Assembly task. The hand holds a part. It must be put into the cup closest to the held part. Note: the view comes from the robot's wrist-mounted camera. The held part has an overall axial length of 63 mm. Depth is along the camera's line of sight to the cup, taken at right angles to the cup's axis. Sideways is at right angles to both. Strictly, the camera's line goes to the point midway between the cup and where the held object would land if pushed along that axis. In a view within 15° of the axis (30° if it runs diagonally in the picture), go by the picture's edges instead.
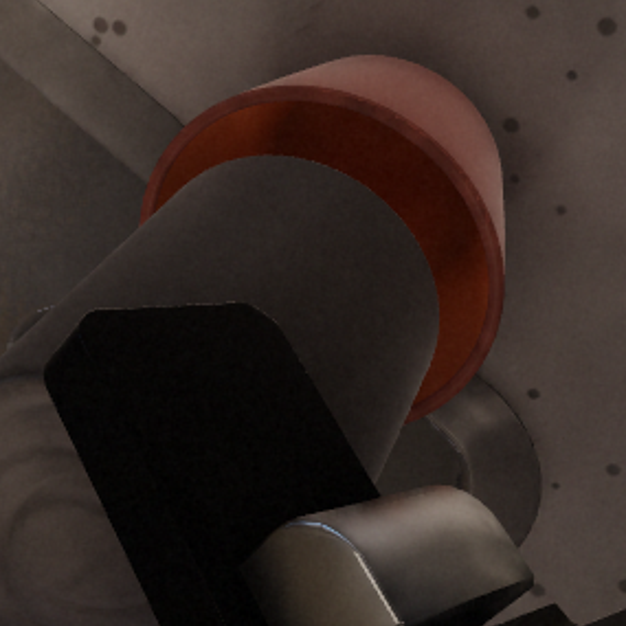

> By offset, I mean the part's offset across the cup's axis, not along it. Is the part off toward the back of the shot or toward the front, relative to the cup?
Toward the front
